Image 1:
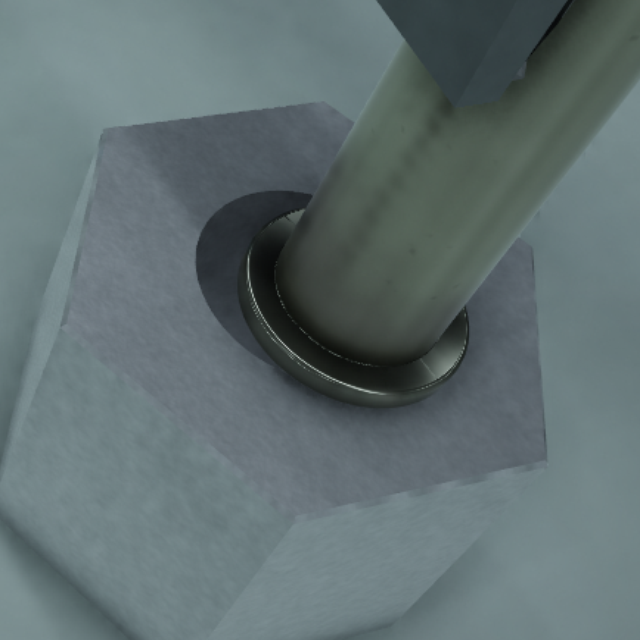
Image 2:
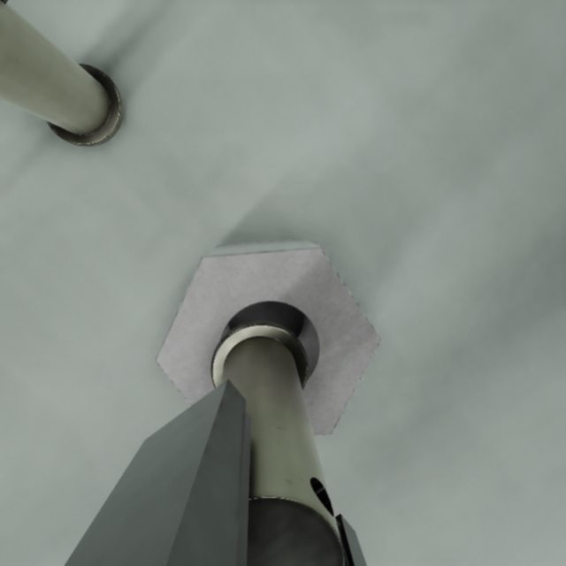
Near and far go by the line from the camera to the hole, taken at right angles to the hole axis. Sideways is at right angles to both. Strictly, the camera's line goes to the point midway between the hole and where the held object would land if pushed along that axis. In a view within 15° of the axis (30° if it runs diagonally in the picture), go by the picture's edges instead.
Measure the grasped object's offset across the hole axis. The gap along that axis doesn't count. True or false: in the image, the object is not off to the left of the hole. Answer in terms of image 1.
True
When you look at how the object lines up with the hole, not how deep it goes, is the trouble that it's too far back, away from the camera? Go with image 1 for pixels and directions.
No
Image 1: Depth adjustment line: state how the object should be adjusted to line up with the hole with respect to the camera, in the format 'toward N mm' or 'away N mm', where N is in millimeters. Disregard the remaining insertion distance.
away 1 mm
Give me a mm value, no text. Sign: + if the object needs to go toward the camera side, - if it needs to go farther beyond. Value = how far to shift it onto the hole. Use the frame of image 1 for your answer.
-1
